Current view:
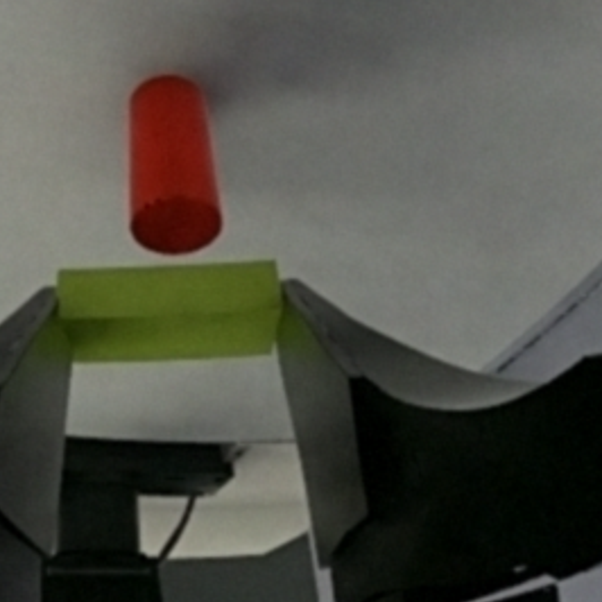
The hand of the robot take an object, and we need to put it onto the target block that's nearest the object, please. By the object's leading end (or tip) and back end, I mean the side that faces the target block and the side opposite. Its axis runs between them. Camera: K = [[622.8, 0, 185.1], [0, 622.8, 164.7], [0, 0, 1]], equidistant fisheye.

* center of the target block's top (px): (176, 228)
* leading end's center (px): (168, 292)
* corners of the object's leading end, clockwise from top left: (57, 268), (276, 258), (266, 310), (75, 318)
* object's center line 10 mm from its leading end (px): (170, 328)
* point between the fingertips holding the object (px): (167, 284)
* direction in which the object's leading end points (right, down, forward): [-0.05, -0.75, 0.66]
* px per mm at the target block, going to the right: 3.8
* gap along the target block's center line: 18.5 mm
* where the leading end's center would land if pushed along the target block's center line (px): (164, 233)
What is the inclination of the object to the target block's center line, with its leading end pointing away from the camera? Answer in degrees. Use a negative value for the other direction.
-4.0
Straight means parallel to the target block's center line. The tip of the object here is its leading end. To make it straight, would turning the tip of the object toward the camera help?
No
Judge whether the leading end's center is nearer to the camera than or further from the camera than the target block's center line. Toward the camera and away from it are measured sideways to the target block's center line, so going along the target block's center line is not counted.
further
